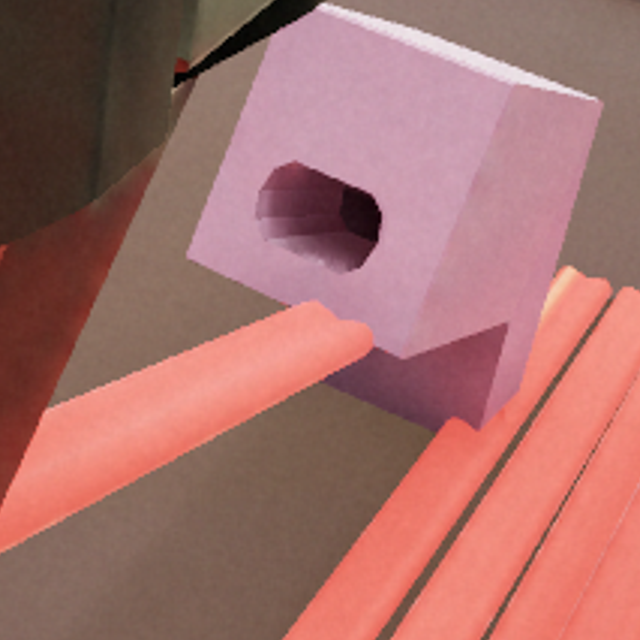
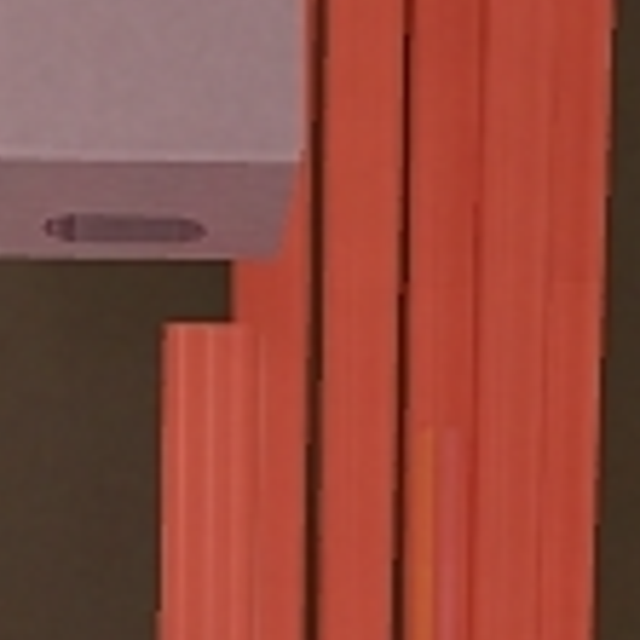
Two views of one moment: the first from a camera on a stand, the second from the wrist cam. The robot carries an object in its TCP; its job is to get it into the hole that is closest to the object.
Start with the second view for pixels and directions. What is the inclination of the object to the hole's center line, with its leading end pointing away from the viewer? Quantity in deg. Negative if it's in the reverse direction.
-5

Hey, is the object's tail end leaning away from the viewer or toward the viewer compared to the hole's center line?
away

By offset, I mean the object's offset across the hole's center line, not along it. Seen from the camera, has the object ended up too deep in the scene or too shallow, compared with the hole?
Too deep

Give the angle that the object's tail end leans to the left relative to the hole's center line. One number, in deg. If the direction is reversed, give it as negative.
0

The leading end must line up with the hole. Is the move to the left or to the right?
left
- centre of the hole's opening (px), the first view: (317, 217)
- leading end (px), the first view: (334, 328)
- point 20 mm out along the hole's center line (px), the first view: (233, 223)
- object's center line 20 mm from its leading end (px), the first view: (241, 373)
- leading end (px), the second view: (213, 327)
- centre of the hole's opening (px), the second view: (124, 230)
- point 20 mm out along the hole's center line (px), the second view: (117, 536)
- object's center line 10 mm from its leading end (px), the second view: (211, 473)
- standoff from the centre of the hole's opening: 5.0 mm
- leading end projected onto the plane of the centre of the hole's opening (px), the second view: (214, 256)
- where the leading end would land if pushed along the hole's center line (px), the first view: (352, 323)

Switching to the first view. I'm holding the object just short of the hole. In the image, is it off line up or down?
down

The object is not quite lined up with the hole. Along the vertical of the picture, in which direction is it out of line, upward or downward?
Downward
